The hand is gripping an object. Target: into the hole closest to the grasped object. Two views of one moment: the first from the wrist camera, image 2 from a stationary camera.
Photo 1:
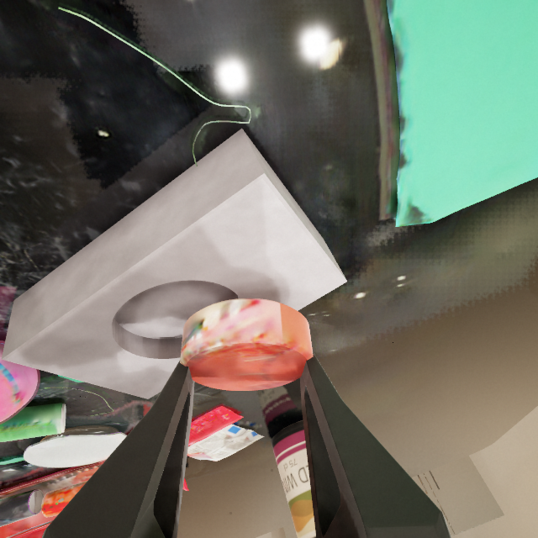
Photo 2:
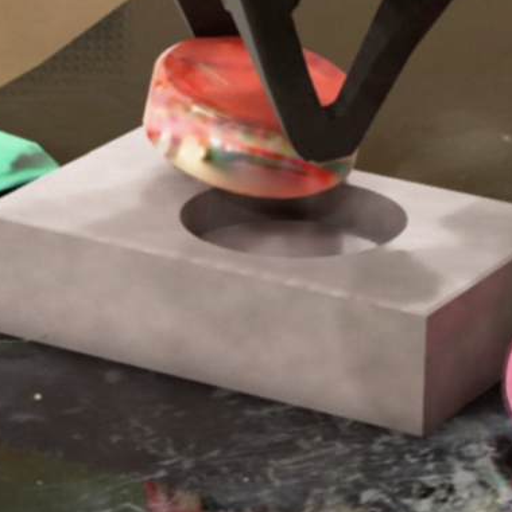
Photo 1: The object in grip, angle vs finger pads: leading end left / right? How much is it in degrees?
Left, 1°

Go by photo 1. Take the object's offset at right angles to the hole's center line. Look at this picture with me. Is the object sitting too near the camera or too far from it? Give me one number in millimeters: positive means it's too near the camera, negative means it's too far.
-2 mm

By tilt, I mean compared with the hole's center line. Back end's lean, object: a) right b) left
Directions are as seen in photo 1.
b
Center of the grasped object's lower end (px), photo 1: (246, 329)
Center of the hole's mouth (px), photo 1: (181, 323)
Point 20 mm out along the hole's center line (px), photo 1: (187, 365)
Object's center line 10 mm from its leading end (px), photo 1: (247, 351)
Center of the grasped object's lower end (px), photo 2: (247, 146)
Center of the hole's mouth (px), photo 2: (293, 216)
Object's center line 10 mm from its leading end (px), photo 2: (255, 111)
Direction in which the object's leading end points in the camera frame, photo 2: [-0.21, 0.85, 0.48]
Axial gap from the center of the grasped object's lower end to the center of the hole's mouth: 9 mm
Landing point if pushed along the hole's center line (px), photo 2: (247, 182)
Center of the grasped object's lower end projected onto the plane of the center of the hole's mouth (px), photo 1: (241, 311)

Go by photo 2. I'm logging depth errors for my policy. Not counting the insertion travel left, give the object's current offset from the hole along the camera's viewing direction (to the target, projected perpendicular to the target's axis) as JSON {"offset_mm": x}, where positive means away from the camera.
{"offset_mm": 24}
